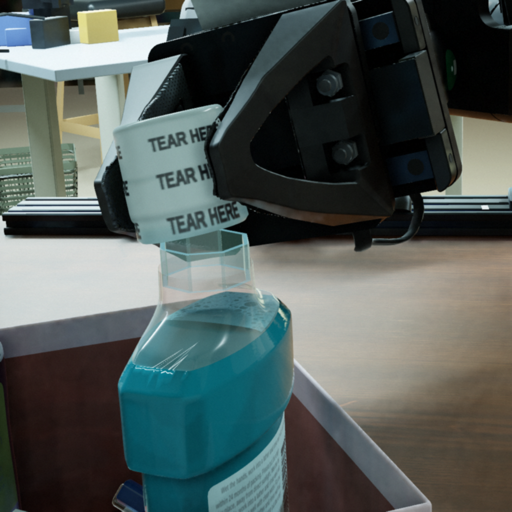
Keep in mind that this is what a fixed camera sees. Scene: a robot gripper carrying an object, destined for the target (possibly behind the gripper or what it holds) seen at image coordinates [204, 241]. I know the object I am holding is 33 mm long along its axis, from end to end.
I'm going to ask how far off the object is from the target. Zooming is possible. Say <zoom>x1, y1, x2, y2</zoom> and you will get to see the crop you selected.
<zoom>100, 60, 330, 290</zoom>
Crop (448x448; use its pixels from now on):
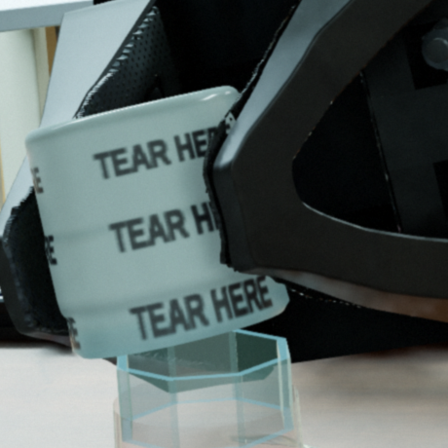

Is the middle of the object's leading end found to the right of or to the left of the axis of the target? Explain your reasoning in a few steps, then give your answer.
Bottom at (183, 332), target at (202, 353)
Gap along the axis ≈ 4.0 mm
Pushed straight on, it lands at (184, 359)
Its miss has a component of 18.2 px to the left
Scale that way ≈ 6.97 px/mm
Offset = 18.2 / 6.97 = 2.6 mm
Answer: Left

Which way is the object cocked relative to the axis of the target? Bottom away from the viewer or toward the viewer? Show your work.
If it were straight, the object would be seen about 75° from end-on
It's seen about 84° from end-on
Its top leans 84 - 75 = 9° away from the viewer, so its bottom points toward the viewer
Answer: Toward

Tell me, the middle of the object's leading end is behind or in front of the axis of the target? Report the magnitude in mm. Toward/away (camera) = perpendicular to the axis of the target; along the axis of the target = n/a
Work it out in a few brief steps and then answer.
Bottom at (183, 332), target at (202, 353)
Gap along the axis ≈ 4.0 mm
Pushed straight on, it lands at (184, 359)
Its miss has a component of 5.0 px toward the viewer
Scale that way ≈ 1.94 px/mm
Offset = 5.0 / 1.94 = 2.6 mm
Answer: In front, 2.6 mm
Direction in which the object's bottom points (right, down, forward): [0.22, 0.97, 0.13]
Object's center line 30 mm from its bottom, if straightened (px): (168, 124)
